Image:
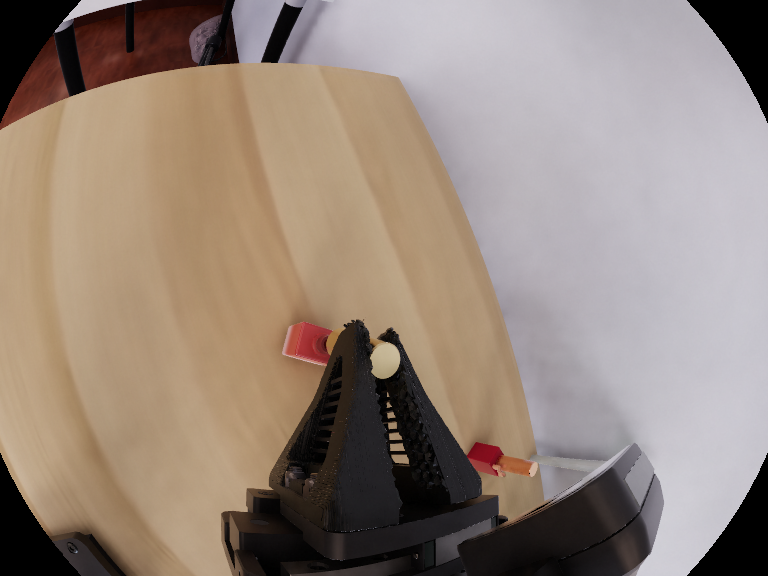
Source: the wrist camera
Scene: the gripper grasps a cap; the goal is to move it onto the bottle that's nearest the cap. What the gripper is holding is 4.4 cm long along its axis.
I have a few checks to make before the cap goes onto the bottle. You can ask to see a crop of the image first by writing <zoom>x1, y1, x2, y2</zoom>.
<zoom>300, 290, 400, 390</zoom>
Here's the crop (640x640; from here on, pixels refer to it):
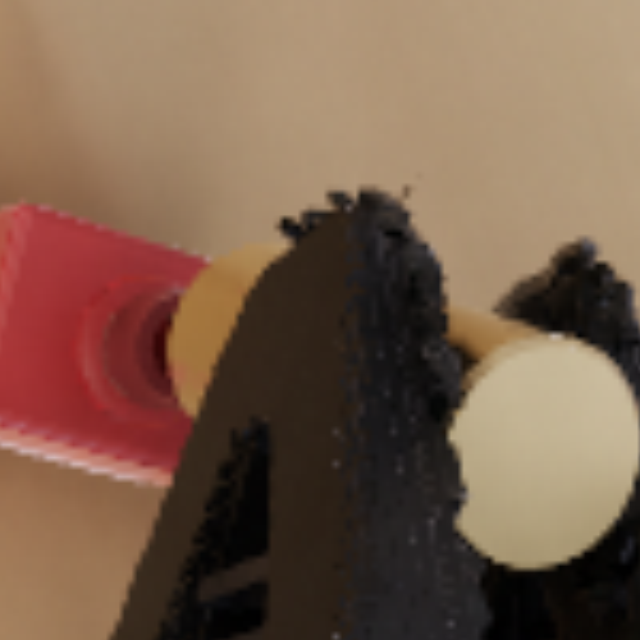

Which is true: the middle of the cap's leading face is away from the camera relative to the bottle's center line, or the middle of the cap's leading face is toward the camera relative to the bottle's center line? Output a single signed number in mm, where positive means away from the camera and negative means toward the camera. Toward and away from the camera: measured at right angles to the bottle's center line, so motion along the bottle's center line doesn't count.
-0.3

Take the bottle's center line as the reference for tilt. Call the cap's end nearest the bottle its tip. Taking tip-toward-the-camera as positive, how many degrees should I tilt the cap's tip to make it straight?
1.7 degrees

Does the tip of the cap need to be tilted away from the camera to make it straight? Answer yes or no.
no

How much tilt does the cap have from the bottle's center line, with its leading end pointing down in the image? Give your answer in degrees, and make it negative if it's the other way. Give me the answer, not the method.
-10.8
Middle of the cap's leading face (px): (267, 346)
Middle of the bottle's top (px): (187, 349)
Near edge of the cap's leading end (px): (168, 352)
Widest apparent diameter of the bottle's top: 112 px
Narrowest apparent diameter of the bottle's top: 104 px
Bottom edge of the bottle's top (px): (191, 405)
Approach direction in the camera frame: [-0.53, 0.20, 0.82]
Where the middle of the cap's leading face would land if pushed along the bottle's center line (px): (184, 352)
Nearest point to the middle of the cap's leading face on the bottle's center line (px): (270, 343)
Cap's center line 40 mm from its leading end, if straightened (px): (526, 326)
